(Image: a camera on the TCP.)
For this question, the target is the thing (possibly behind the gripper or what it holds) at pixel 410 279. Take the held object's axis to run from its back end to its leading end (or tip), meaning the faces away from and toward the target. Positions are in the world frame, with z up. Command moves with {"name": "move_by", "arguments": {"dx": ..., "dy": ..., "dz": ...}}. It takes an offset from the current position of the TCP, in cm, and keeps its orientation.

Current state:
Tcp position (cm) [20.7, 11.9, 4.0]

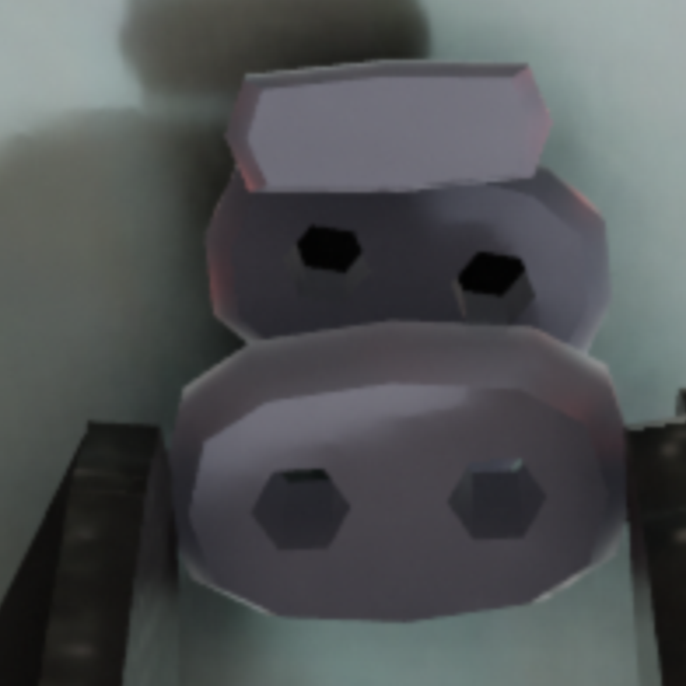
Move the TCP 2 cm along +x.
{"name": "move_by", "arguments": {"dx": 2.0, "dy": 0.0, "dz": 0.0}}
